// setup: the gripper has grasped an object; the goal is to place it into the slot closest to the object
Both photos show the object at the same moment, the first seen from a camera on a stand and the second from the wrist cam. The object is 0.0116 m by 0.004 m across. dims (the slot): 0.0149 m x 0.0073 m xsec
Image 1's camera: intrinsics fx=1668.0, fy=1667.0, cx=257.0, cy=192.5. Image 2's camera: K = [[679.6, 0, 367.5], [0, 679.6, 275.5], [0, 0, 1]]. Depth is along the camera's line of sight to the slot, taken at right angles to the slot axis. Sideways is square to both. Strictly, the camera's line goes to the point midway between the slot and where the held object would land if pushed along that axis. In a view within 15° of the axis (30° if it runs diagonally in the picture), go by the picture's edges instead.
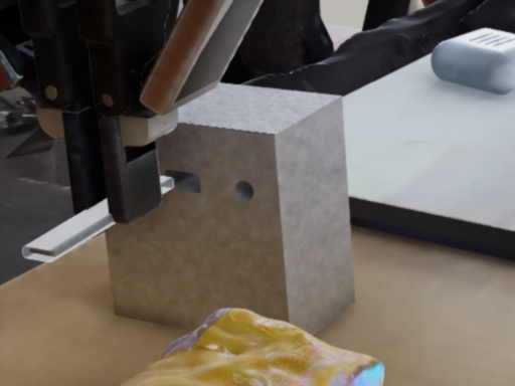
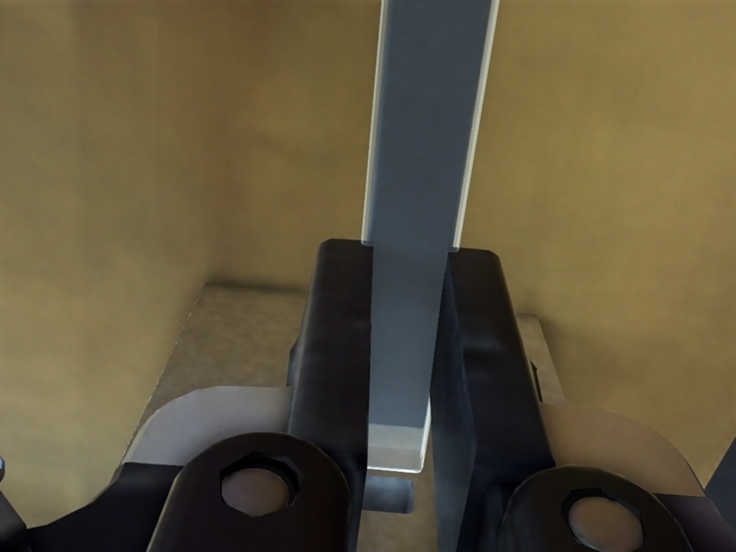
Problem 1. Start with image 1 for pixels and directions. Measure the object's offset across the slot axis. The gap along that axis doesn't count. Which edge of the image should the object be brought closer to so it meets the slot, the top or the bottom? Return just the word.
bottom

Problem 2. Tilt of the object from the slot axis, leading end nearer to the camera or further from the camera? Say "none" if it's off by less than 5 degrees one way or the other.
none

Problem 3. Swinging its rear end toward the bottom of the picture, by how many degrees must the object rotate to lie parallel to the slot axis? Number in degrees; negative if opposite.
-1

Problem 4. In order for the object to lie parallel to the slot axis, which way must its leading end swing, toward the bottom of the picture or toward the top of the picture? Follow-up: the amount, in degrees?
Down, 1 degree
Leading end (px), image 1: x=160, y=180
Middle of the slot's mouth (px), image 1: x=182, y=181
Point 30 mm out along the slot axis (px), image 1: x=132, y=210
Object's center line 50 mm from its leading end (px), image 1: x=72, y=233
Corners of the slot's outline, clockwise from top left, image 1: x=164, y=169, x=199, y=174, x=201, y=193, x=166, y=188
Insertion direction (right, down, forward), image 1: [0.53, -0.33, 0.78]
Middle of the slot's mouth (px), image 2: x=367, y=492
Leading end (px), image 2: x=382, y=462
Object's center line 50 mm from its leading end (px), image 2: x=423, y=127
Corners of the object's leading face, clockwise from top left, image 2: x=343, y=448, x=421, y=455, x=422, y=475, x=341, y=468
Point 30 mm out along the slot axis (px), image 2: x=387, y=338
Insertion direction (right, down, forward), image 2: [-0.09, 0.86, 0.50]
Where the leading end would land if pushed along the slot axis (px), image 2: x=375, y=513
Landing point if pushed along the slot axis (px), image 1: x=178, y=169

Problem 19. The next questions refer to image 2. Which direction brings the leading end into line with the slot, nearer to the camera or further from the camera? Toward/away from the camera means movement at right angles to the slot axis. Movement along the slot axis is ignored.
Further

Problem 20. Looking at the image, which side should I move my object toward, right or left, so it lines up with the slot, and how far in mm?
Left, 1.6 mm

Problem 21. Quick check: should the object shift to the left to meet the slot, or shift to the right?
It should shift to the left.
